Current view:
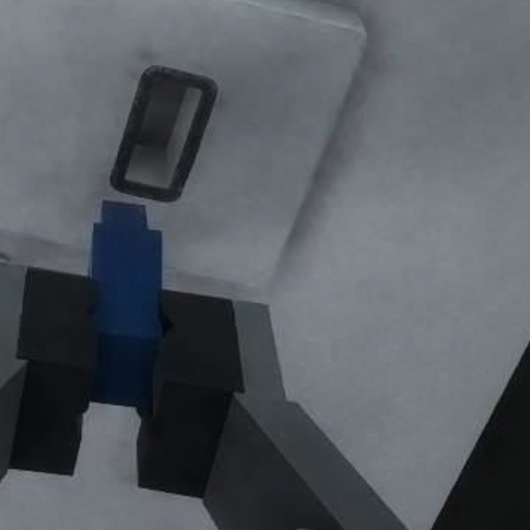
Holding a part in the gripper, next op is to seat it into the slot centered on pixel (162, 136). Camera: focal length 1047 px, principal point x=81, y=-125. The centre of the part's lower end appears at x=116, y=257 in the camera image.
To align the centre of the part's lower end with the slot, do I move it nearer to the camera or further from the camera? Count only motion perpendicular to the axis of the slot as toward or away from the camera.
Nearer
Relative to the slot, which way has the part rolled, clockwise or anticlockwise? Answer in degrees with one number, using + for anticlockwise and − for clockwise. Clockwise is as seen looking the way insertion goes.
7
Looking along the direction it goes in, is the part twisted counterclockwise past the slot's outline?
Yes.
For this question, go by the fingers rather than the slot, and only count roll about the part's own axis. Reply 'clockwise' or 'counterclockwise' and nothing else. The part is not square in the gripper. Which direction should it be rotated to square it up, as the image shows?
clockwise
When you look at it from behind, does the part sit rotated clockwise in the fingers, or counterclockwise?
counterclockwise
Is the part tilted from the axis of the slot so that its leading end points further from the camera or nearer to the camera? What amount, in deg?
Further, 11°
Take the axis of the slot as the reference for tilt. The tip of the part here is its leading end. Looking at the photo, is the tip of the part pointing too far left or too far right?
It's pointing too far left.
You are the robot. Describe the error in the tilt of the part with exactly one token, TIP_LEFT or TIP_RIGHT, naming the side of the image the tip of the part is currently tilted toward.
TIP_LEFT
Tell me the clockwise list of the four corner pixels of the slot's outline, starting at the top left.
x=155, y=79, x=203, y=90, x=169, y=191, x=123, y=181
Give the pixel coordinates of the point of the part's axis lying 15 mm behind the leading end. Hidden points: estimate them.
x=118, y=316
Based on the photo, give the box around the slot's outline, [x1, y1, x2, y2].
[123, 79, 203, 191]
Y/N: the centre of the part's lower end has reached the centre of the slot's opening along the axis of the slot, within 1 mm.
No
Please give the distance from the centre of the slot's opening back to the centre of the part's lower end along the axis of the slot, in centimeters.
1.2 cm
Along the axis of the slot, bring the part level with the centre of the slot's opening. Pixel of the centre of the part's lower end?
x=116, y=205
